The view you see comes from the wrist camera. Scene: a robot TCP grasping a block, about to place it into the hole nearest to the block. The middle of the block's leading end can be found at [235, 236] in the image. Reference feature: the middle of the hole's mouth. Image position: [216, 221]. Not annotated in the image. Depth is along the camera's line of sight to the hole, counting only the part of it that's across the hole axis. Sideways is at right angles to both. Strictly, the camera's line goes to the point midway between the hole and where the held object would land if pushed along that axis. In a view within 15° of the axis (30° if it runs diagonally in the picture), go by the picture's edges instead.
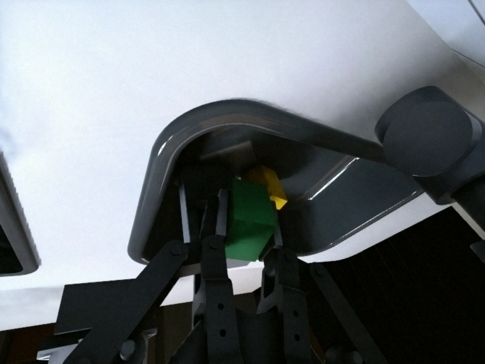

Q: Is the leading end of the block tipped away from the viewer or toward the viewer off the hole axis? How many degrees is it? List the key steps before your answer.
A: If it were straight, the block would be seen about 32° from end-on
It's seen about 43° from end-on
Its tail end leans 43 - 32 = 11° away from the viewer, so its leading end points toward the viewer
Answer: 11° toward
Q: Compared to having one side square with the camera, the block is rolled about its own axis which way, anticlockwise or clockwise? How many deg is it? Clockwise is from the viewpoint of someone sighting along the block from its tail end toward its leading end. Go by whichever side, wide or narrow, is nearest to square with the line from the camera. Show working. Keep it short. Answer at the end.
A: Across its leading end, its midline runs from [217, 233] to [252, 238]
Square to the camera, that would run from [219, 228] to [251, 244]
So it's rolled about 23° anticlockwise
Answer: 23° anticlockwise
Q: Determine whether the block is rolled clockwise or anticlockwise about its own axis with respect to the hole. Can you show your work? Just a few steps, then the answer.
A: Across its leading end, its midline runs from [217, 233] to [252, 238]
Matched to the hole, that would run from [218, 237] to [251, 235]
So it's rolled about 14° clockwise
Answer: Clockwise
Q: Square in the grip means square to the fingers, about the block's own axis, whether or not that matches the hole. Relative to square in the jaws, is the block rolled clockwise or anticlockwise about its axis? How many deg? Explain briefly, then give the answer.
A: Across its leading end, its midline runs from [217, 233] to [252, 238]
Square in the fingers, that would run from [217, 233] to [252, 239]
So it's rolled about 1° anticlockwise
Answer: 1° anticlockwise
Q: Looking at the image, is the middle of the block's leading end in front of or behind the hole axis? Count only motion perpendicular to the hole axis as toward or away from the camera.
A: In front
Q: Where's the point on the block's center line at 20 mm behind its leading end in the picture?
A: [244, 217]
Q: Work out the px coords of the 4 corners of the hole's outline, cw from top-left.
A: [194, 200], [228, 199], [239, 244], [201, 248]
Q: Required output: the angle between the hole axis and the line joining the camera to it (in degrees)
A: 33
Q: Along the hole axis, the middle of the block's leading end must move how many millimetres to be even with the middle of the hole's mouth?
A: 8.1 mm
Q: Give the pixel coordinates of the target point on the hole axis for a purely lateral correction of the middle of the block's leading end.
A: [218, 216]
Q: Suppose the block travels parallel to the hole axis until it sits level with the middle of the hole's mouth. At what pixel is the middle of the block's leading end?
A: [232, 241]
